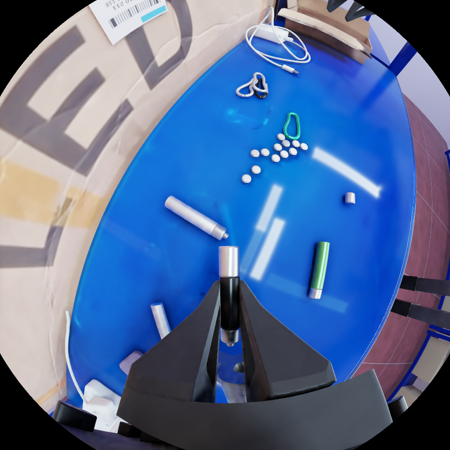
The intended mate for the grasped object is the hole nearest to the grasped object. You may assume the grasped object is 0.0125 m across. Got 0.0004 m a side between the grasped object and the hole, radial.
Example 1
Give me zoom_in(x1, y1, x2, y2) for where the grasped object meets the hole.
zoom_in(170, 260, 320, 410)
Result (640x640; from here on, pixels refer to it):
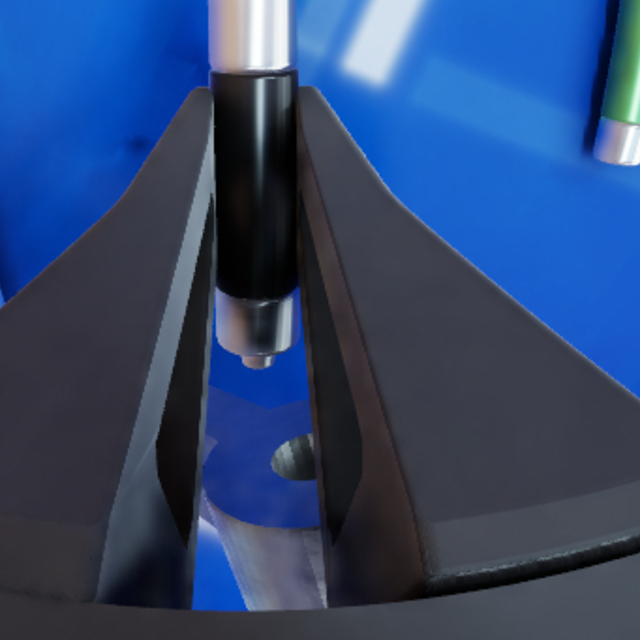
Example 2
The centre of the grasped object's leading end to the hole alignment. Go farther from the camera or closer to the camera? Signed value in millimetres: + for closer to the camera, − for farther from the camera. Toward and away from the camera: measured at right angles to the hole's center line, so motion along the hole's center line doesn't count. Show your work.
Leading end at (258, 362), hole at (311, 455)
Gap along the axis ≈ 22.1 mm
Pushed straight in, it lands at (287, 465)
Its miss has a component of 3.8 px closer to the camera
Scale that way ≈ 3.49 px/mm
Offset = 3.8 / 3.49 = 1.1 mm
Answer: -1.1
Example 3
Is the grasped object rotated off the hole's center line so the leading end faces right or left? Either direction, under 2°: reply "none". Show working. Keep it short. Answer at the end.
Leading end at (258, 362)
50 mm back along its center line: (253, 47)
If it were straight, that would be at (180, 56)
The difference has a component of 73.0 px right
At about 7.18 px/mm, that's 73.0 / 7.18 = 10.2 mm
Its tail end leans asin(10.2 / 50) = 12° that way, so its leading end points left
Answer: Left
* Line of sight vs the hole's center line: 52°
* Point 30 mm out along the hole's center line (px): (273, 311)
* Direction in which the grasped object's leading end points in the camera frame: [0.02, 0.99, -0.14]
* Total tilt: 12°
